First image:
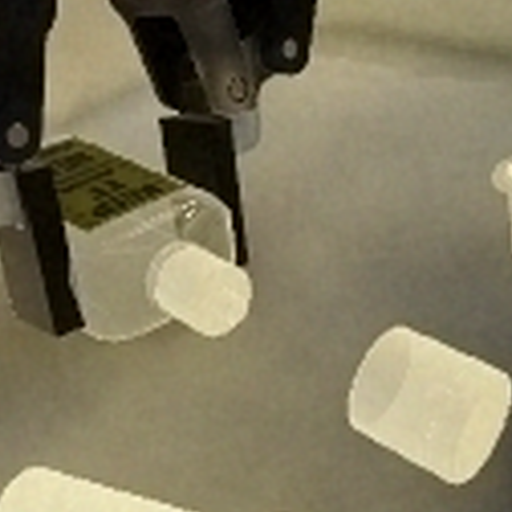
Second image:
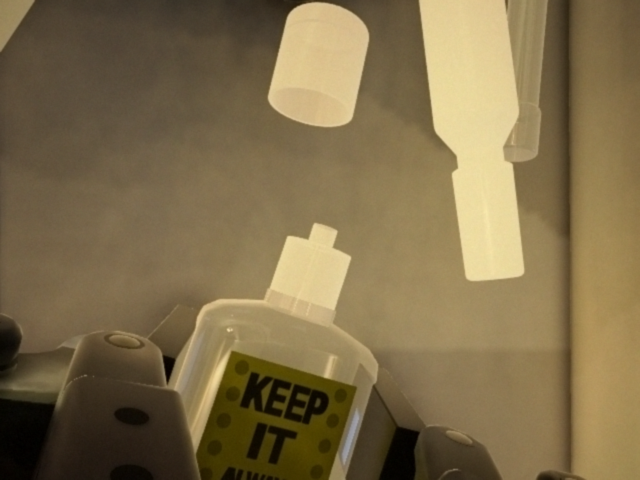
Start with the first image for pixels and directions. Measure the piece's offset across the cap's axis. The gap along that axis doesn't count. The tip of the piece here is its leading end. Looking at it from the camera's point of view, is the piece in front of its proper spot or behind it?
front

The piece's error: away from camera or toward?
Toward the camera.

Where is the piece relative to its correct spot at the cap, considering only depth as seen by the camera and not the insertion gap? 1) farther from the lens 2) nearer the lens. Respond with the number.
2

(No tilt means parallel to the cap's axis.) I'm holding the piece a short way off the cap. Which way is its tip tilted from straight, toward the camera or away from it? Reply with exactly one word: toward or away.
toward

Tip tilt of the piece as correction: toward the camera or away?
As correction, the tip should be tilted 6° away from the camera.

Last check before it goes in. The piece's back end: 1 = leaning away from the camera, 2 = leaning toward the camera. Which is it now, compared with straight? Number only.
1

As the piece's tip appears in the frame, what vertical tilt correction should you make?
Tip tilted up
